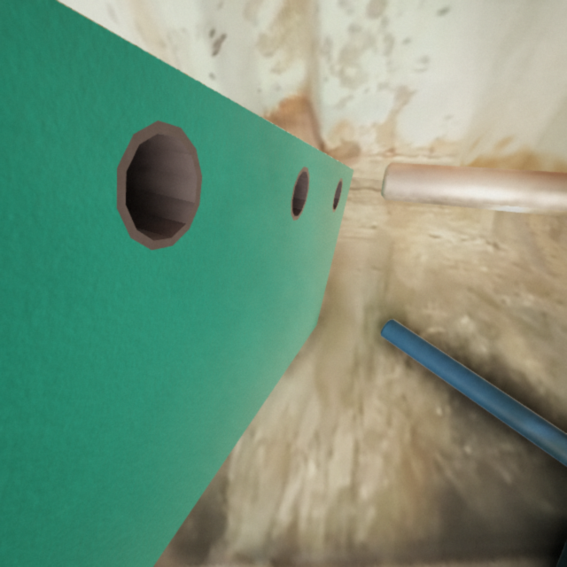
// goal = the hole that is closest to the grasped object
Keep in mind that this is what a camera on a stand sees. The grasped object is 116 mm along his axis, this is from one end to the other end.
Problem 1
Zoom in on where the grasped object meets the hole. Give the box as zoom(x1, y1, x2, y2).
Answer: zoom(227, 50, 567, 390)
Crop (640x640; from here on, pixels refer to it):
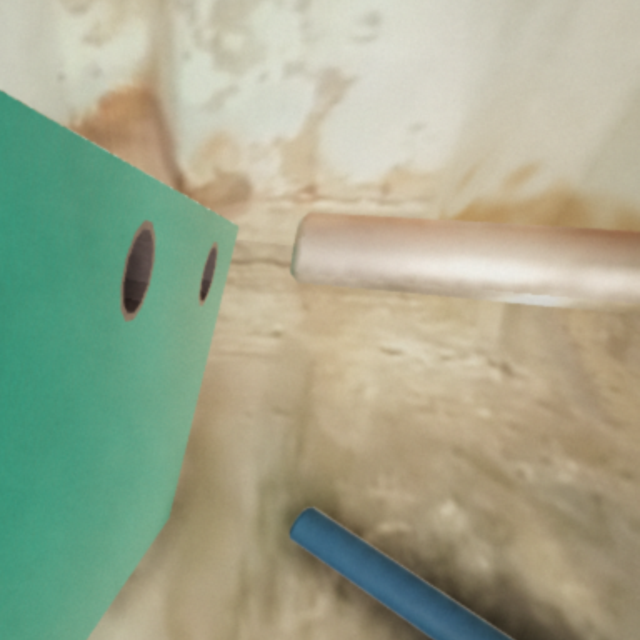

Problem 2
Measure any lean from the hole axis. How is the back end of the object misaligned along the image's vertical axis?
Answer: Tilted up

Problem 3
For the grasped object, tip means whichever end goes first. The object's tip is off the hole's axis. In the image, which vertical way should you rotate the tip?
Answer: Up

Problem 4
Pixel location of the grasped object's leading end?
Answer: x=295, y=247

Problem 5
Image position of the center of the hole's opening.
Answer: x=138, y=272

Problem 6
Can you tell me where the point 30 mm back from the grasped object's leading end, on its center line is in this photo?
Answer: x=529, y=265

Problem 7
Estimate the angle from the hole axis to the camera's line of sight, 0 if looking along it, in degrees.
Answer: 73 degrees

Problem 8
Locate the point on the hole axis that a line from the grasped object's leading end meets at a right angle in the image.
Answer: x=280, y=301

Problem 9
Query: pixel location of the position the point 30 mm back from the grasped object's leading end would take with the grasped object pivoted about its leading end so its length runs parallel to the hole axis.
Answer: x=520, y=288

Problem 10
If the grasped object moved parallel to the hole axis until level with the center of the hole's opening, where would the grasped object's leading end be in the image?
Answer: x=149, y=221
